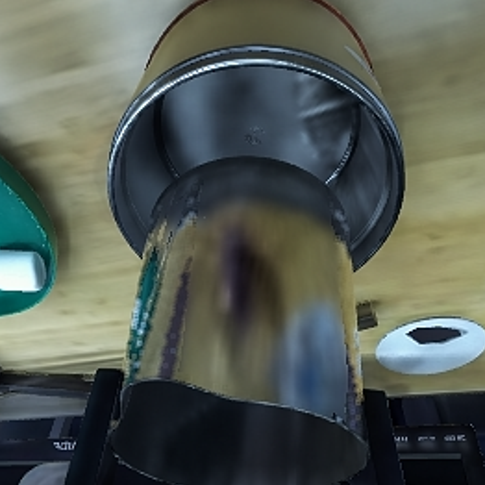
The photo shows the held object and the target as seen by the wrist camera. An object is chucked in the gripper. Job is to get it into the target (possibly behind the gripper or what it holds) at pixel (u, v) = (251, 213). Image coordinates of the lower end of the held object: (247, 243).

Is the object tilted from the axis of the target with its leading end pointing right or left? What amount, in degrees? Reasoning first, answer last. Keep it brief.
Leading end at (247, 243)
50 mm back along its center line: (241, 347)
If it were straight, that would be at (242, 348)
The difference has a component of 0.4 px left
At about 3.07 px/mm, that's 0.4 / 3.07 = 0.1 mm
Its tail end leans asin(0.1 / 50) = 0° that way
Final answer: 0 degrees
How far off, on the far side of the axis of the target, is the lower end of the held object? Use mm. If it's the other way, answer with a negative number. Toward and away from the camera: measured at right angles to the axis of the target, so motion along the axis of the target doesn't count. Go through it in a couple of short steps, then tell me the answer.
Leading end at (247, 243), target at (251, 213)
Gap along the axis ≈ 5.7 mm
Pushed straight in, it lands at (247, 234)
Its miss has a component of 20.9 px away from the camera
Scale that way ≈ 1.91 px/mm
Offset = 20.9 / 1.91 = 10.9 mm
Final answer: 10.9
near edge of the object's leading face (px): (250, 154)
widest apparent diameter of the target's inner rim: 287 px
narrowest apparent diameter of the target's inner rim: 234 px
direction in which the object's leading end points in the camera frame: [0.07, -0.75, 0.65]
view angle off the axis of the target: 39 degrees
